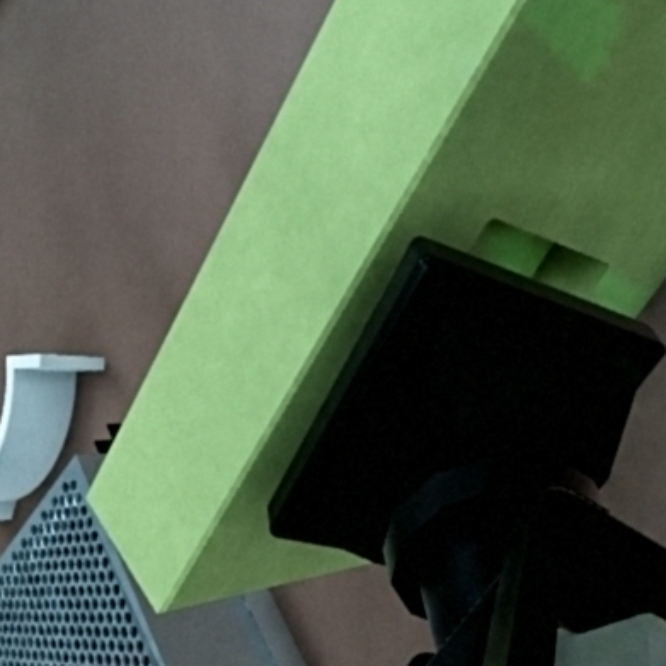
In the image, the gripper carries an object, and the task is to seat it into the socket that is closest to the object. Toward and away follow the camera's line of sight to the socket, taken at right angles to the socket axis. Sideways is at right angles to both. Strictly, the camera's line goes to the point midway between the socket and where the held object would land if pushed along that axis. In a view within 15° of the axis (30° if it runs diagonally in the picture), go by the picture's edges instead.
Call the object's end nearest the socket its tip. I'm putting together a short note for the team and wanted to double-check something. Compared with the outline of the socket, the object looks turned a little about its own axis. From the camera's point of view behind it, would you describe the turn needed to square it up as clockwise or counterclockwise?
Clockwise
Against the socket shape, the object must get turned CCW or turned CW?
CW
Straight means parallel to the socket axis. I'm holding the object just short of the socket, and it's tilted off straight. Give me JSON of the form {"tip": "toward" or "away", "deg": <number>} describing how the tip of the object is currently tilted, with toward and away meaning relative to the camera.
{"tip": "away", "deg": 25}
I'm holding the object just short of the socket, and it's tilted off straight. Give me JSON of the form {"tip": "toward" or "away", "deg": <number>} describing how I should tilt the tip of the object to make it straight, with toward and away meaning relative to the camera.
{"tip": "toward", "deg": 25}
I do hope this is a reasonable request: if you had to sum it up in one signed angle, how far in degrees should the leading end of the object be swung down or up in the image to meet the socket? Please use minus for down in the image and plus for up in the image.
-17°
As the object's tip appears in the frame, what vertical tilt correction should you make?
Tip tilted down
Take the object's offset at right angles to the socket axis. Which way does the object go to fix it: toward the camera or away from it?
Away from the camera, 20.7 mm.
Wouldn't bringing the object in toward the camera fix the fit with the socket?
No
